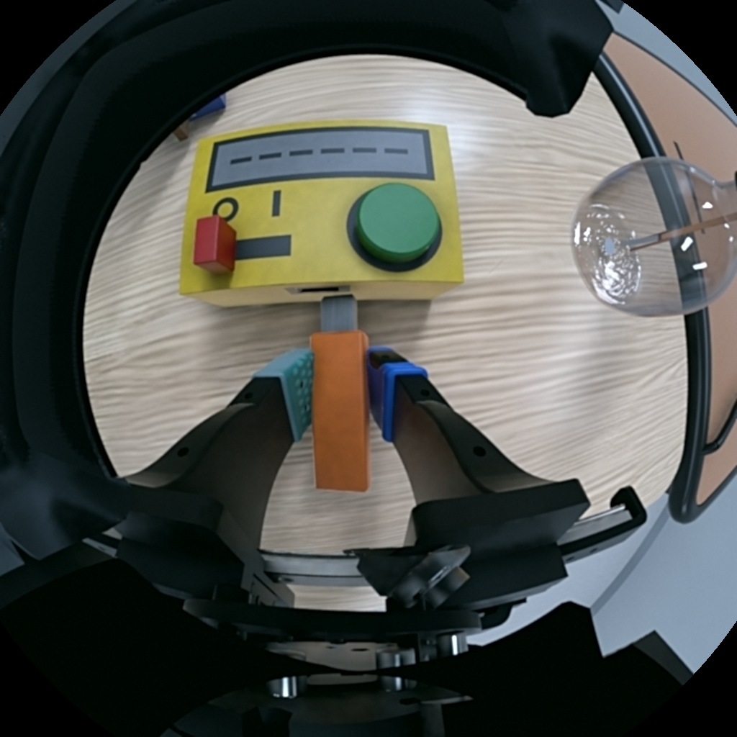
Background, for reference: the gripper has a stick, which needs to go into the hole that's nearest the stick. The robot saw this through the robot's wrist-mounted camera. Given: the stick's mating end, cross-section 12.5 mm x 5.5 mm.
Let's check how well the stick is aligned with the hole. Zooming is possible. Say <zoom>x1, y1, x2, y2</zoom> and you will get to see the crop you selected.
<zoom>270, 230, 460, 420</zoom>
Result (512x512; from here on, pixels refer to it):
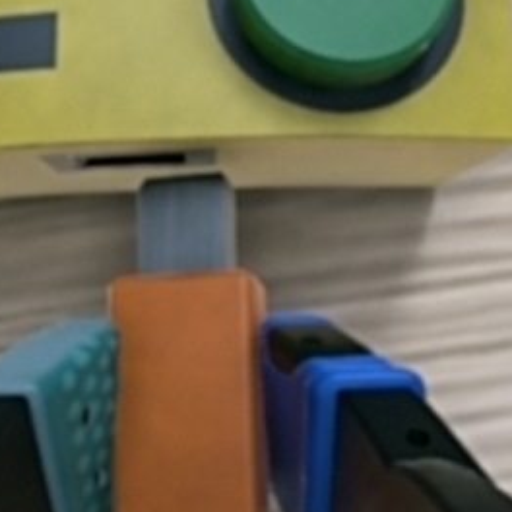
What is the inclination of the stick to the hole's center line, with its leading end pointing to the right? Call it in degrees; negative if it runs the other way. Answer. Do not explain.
1
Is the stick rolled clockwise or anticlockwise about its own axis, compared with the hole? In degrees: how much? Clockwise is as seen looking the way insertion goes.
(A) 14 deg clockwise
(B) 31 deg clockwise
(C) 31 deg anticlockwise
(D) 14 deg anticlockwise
D
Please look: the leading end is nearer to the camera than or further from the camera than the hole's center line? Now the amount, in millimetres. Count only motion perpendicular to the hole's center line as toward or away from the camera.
2.0 mm nearer
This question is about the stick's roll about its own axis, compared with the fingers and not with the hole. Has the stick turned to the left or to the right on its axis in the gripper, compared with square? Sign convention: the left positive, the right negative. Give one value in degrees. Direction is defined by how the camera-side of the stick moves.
12
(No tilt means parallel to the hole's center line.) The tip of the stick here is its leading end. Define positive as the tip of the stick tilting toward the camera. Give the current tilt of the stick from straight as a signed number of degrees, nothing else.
-7
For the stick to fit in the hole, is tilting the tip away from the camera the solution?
No
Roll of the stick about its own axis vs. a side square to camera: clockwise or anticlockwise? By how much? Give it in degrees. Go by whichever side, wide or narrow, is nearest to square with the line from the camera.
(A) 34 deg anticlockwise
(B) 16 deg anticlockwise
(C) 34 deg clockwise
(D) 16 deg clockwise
B
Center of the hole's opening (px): (131, 160)
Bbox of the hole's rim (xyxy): [75, 153, 184, 167]
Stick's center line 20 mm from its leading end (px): (187, 320)
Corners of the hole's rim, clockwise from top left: (75, 158), (181, 153), (184, 163), (84, 167)
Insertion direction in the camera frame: [-0.03, -1.00, -0.08]
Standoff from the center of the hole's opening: 3.0 mm
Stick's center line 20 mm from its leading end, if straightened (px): (189, 321)
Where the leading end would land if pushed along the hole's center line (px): (186, 156)
